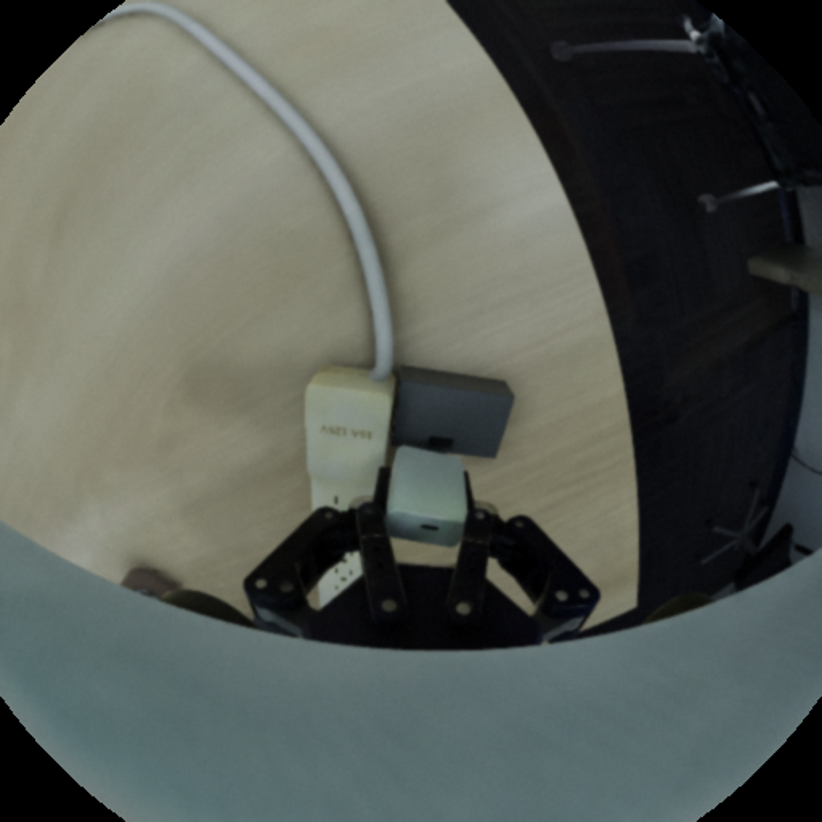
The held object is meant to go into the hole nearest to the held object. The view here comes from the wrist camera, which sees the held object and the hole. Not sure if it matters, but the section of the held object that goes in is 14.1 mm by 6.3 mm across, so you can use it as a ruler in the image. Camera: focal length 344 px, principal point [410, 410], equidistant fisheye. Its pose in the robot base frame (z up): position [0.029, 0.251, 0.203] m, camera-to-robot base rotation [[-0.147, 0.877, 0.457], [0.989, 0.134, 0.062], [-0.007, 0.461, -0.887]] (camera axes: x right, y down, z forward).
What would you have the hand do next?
Tilt the held object's back end 2.5 degrees right and 4.9 degrees closer to the camera, pivoting on its leading end. Roll it 5.8 degrees counterclockwise, as seen from its back end. Move the held object 0.0084 m right and 0.0011 m closer to the camera. Then slide it straight in.
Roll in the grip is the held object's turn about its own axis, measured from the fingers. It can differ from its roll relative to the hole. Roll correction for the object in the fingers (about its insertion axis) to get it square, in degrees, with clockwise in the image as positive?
-11.6°
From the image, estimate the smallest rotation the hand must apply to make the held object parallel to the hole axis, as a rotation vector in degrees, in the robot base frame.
[-1, -5, 0]
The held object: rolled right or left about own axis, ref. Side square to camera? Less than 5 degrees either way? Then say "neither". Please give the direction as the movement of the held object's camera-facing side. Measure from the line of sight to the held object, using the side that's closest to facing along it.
right
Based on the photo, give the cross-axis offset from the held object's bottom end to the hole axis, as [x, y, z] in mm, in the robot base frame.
[-3.2, 7.9, 0.0]
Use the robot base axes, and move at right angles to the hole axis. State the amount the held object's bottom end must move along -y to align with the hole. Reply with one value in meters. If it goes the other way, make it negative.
-0.0079
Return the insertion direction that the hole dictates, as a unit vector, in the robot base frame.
[0.00, 0.00, -1.00]
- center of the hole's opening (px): [440, 442]
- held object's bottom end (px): [427, 448]
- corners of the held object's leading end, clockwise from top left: [417, 441], [440, 446], [437, 454], [415, 449]
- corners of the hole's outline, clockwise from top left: [429, 435], [454, 438], [451, 448], [427, 445]
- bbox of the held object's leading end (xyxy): [415, 441, 440, 454]
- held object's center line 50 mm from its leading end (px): [427, 510]
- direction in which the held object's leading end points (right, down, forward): [0.04, -0.54, 0.84]
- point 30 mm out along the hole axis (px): [444, 472]
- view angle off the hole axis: 33.0 degrees
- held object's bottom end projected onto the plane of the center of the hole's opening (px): [427, 445]
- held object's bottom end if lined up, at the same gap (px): [441, 445]
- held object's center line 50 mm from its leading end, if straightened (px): [430, 504]
